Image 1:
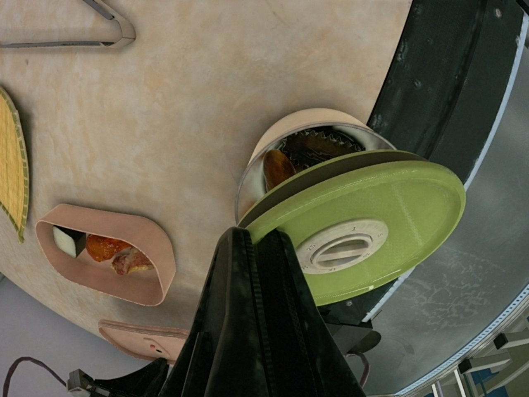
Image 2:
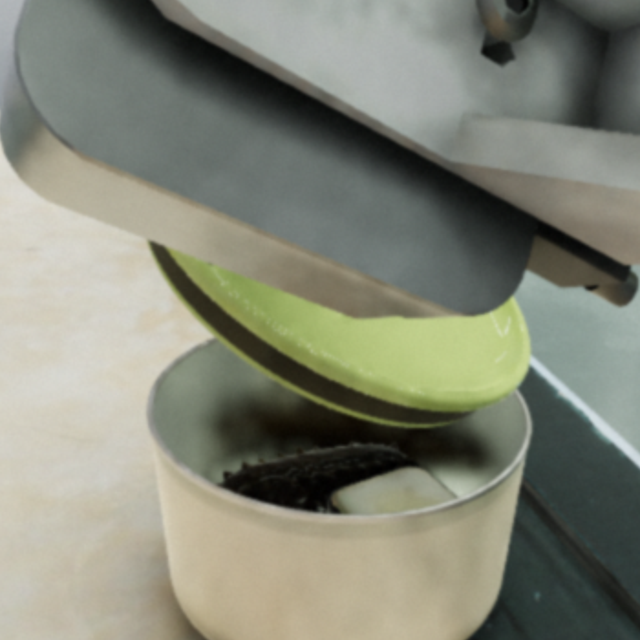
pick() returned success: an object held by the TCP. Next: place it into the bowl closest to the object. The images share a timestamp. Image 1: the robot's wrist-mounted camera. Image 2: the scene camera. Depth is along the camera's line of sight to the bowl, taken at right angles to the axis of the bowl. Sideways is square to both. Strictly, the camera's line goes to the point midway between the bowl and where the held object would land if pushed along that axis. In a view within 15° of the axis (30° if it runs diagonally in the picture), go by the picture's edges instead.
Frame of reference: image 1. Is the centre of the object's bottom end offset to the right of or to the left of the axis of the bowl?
right
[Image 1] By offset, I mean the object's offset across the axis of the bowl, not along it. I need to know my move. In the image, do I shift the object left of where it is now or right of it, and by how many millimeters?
Left of it, 5 mm
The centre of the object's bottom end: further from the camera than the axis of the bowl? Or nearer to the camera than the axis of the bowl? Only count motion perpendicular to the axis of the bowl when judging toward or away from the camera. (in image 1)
nearer
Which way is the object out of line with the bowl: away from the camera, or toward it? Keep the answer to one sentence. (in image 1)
It is out of line toward the camera.
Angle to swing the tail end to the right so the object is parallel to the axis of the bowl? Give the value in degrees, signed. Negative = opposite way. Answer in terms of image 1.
-4
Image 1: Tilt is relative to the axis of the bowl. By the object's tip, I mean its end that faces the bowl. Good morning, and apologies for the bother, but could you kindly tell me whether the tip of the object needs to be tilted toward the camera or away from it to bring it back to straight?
Away
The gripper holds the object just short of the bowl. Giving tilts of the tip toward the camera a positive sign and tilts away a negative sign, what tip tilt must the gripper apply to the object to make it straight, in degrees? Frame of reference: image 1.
-24°
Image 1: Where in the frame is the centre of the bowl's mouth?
[328, 217]
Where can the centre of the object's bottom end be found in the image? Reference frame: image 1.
[342, 237]
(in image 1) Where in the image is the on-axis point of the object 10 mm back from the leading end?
[349, 255]
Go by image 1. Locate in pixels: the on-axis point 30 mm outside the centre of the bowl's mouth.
[336, 248]
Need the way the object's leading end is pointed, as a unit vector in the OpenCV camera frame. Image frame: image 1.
[-0.15, -0.75, 0.64]
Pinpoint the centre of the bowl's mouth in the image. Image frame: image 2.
[346, 404]
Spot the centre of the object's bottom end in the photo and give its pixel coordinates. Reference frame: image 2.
[334, 291]
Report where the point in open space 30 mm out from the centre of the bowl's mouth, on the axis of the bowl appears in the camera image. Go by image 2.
[351, 313]
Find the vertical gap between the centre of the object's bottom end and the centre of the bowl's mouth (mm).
33
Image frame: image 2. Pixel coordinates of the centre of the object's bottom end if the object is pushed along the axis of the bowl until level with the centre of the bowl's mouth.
[330, 390]
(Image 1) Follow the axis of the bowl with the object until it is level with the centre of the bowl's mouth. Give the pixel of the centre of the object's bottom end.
[332, 203]
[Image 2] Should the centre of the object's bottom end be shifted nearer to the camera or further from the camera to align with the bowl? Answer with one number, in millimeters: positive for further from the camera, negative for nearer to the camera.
-8
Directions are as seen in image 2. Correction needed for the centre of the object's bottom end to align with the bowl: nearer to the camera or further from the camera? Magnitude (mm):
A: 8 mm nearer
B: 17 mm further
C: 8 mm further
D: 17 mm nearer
A
